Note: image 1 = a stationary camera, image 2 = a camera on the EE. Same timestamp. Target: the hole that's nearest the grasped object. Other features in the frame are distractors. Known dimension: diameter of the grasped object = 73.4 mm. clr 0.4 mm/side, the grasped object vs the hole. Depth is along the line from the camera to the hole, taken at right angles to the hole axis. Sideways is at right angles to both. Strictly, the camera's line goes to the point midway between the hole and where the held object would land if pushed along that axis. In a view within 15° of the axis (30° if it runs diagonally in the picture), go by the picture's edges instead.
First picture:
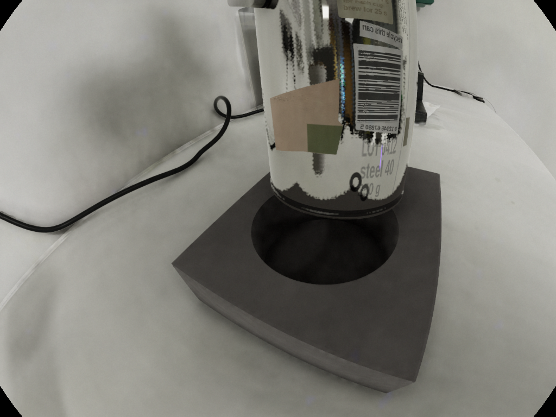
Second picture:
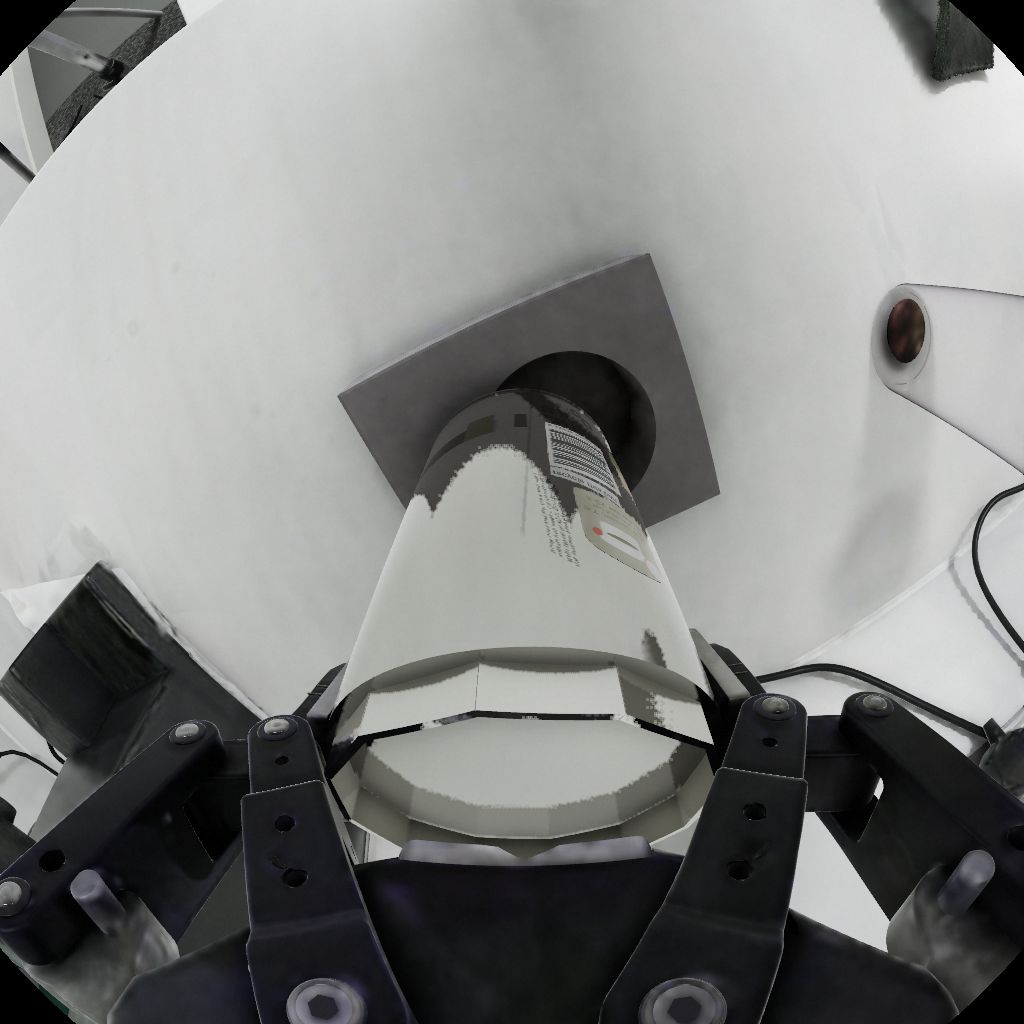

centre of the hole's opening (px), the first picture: (324, 220)
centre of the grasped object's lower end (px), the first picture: (337, 179)
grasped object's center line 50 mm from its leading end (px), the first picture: (339, 86)
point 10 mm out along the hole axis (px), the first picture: (324, 204)
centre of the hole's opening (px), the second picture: (570, 441)
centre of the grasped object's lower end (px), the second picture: (520, 479)
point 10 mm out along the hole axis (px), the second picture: (576, 450)
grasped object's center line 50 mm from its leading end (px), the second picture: (522, 552)
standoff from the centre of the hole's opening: 8.9 mm
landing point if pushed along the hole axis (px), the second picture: (518, 470)
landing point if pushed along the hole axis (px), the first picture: (337, 192)
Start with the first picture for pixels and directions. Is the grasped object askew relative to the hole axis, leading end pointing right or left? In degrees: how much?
left, 3°
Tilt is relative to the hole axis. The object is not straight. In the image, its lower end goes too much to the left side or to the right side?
left
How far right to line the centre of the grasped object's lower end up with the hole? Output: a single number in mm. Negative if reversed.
-6.6
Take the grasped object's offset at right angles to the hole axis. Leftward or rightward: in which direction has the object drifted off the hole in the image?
Rightward
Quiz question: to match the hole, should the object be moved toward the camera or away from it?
Toward it
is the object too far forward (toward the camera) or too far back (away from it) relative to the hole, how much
too far back, 23.5 mm
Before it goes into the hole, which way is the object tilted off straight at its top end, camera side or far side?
Far side
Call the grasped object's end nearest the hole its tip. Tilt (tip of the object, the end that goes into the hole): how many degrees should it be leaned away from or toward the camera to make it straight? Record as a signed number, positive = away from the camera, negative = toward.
5°
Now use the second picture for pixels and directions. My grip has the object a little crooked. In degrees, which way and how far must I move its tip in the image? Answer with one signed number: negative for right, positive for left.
6°
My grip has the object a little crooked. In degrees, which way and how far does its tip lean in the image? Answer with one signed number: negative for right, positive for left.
-6°
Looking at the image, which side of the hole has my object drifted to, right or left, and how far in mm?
Left, 24.3 mm
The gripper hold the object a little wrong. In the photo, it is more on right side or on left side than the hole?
Left side
